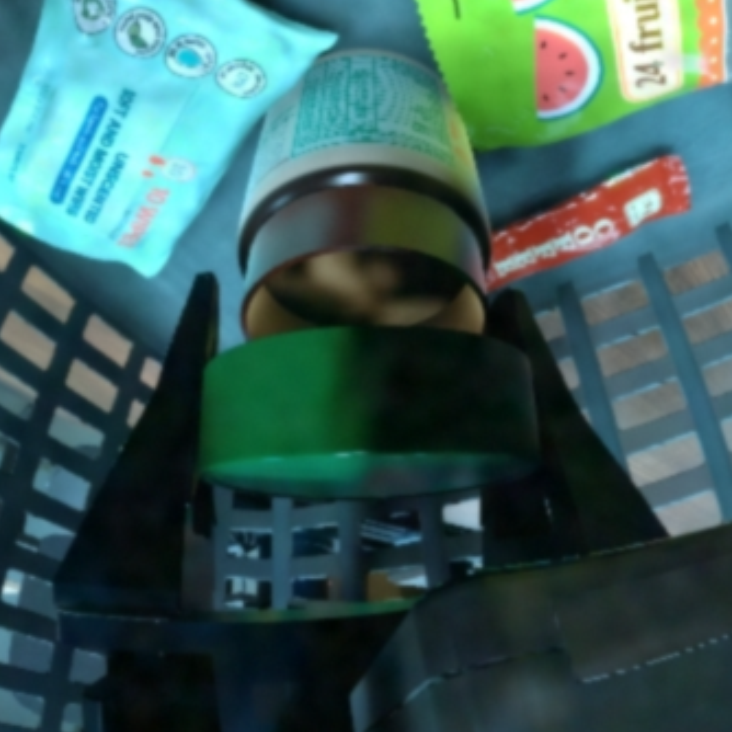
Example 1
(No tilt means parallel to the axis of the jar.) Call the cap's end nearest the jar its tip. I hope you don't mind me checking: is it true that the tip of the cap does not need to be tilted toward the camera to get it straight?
Yes
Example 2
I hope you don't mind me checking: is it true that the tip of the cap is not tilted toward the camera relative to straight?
No
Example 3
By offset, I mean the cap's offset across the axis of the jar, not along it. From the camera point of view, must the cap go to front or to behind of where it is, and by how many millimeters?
To behind, 6 mm
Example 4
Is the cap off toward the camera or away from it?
toward
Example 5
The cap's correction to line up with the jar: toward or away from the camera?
Away
